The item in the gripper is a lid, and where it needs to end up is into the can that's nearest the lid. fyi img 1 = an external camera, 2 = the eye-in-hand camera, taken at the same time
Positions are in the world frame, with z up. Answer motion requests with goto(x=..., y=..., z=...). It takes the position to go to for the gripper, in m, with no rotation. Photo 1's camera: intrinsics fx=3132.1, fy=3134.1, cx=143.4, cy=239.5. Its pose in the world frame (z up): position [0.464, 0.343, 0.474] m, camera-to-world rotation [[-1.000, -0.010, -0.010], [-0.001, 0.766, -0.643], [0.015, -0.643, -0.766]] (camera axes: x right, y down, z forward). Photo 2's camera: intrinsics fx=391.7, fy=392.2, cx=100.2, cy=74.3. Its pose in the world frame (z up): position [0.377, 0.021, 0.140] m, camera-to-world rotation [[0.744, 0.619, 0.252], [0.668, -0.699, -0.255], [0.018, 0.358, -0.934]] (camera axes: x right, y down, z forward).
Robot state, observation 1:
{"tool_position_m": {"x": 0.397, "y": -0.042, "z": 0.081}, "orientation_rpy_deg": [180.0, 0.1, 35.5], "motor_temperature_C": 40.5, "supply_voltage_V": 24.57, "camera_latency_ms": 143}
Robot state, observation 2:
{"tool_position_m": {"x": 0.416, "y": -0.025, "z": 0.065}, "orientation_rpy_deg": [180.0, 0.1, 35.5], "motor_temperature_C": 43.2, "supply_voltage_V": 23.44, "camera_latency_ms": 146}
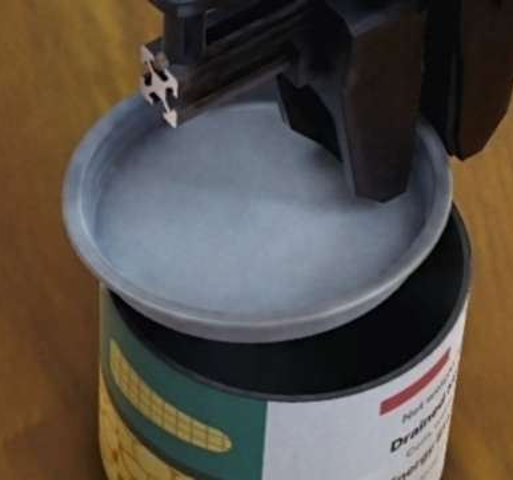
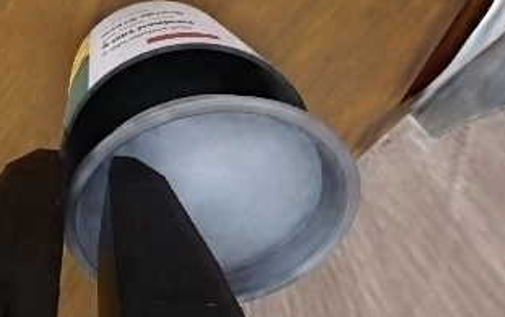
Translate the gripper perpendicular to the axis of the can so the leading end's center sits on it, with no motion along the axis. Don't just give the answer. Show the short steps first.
Now at {"x": 0.416, "y": -0.025, "z": 0.065}
Move by {"x": -0.005, "y": 0.002, "z": 0.000}
x: 0.416 - 0.005 = 0.411
y: -0.025 + 0.002 = -0.023
z: 0.065 + 0.000 = 0.065
=> goto(x=0.411, y=-0.023, z=0.065)

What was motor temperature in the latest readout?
43.2 C
